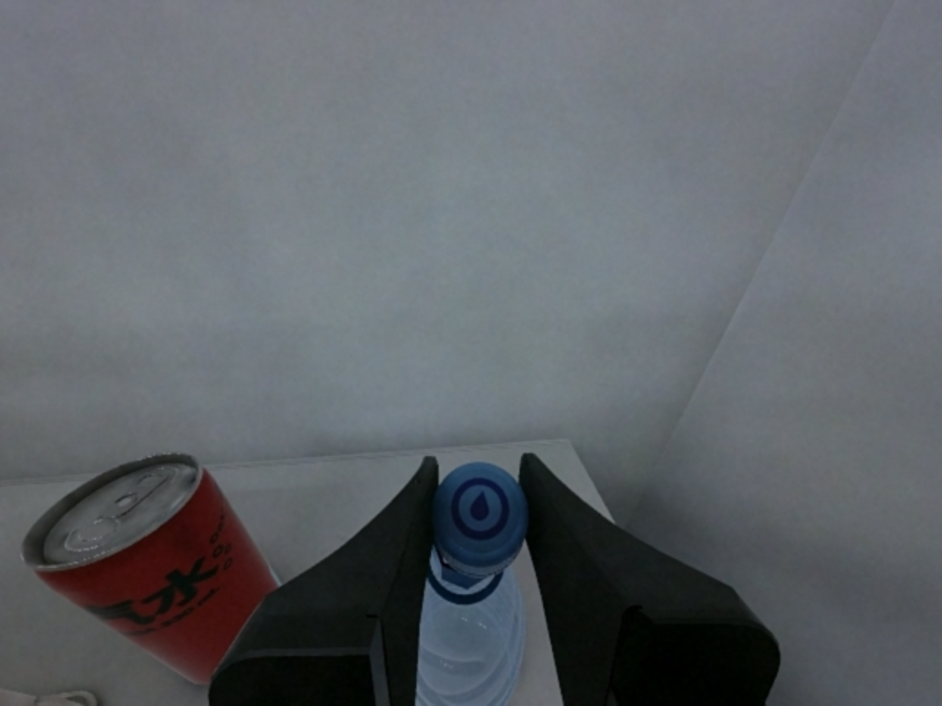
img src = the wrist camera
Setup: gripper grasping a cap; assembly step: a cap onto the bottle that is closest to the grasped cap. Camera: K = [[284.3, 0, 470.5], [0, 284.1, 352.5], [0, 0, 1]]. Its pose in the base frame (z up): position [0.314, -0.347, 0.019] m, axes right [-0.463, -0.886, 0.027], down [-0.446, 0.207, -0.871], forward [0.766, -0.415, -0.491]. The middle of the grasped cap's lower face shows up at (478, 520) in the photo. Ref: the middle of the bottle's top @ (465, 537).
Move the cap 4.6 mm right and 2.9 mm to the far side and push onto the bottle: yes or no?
No. That move goes the wrong way. Swing the cap's tail end 13° to the far side, pivoting on its bottom. Shift the cap 4.6 mm left and 2.9 mm to the far side. Then guide it straight on.
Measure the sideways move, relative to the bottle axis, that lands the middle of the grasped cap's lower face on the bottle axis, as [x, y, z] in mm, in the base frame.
[4.9, 2.5, 0.0]
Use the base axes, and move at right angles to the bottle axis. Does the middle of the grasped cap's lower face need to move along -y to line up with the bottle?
no
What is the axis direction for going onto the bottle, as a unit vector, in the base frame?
[0.00, 0.00, -1.00]
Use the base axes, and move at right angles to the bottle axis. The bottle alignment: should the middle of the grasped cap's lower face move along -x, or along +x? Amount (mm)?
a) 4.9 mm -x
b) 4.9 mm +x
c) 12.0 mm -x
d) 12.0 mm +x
b
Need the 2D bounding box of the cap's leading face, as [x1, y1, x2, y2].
[433, 475, 524, 578]
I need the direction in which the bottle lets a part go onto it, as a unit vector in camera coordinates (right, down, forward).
[-0.03, 0.87, 0.49]
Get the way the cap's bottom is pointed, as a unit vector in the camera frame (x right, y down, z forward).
[-0.01, 0.73, 0.68]
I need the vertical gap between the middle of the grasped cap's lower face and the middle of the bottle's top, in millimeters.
16.2
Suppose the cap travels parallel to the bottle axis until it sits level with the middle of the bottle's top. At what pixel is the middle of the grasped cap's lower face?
(477, 546)
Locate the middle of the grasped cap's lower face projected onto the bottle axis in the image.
(466, 511)
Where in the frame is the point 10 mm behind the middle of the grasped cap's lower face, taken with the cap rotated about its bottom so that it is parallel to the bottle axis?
(480, 503)
